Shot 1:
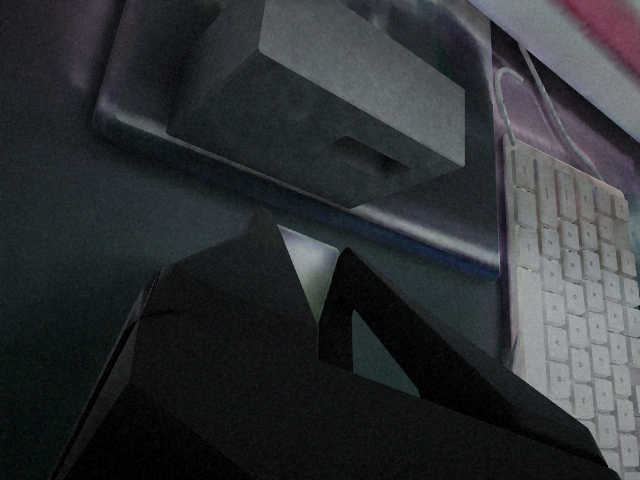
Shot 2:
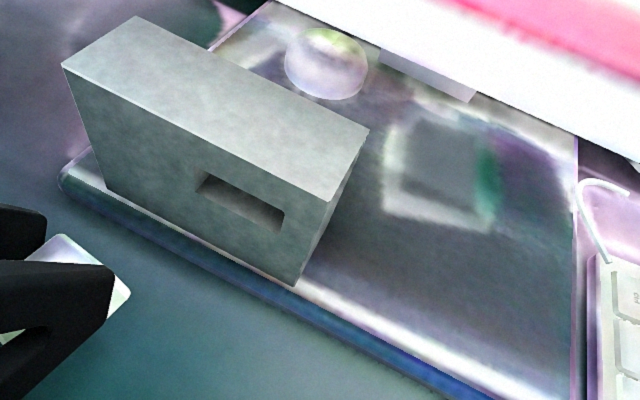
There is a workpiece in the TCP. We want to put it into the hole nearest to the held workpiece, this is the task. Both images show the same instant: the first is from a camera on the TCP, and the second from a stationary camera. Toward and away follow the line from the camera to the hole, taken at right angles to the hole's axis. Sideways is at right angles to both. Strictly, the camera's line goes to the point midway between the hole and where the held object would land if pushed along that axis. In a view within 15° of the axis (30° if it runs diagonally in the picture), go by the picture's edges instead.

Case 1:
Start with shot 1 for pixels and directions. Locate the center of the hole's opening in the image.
(366, 159)

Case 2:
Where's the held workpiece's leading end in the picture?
(297, 237)

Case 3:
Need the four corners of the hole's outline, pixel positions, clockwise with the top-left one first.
(318, 149), (346, 134), (412, 169), (383, 180)

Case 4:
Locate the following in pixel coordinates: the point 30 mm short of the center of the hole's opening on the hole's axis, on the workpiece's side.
(360, 249)

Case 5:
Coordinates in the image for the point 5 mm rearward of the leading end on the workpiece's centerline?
(292, 253)

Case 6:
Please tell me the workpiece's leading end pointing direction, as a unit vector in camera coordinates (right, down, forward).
[0.29, -0.89, 0.35]

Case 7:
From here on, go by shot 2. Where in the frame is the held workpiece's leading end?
(95, 260)

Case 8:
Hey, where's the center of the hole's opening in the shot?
(237, 201)

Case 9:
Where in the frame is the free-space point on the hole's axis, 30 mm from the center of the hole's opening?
(171, 290)

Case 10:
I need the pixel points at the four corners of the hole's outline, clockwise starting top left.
(192, 164), (285, 212), (279, 235), (194, 191)

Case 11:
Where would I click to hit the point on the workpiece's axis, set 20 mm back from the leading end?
(19, 326)

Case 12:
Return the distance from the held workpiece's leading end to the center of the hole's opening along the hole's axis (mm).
32 mm

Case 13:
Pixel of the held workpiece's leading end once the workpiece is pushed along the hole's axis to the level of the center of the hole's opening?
(175, 175)

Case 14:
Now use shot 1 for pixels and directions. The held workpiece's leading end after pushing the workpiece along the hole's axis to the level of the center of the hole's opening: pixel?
(308, 138)

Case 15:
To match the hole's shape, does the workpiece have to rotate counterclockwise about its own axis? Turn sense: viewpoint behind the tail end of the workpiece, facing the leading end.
no

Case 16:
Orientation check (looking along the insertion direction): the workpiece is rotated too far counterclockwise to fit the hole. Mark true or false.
True

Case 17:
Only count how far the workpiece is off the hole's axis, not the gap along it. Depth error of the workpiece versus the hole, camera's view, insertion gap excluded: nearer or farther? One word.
nearer

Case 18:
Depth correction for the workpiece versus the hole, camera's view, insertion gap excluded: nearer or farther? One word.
farther

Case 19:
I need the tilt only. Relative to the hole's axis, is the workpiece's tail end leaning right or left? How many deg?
left, 12 deg

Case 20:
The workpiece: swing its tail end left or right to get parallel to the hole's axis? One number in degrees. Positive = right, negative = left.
12

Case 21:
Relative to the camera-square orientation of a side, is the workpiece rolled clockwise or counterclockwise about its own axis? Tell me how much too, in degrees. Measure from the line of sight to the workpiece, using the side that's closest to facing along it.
clockwise, 9 deg

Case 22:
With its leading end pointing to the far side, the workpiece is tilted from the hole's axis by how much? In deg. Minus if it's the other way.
2

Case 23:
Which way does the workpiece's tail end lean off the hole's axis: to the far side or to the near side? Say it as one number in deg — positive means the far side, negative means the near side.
-2
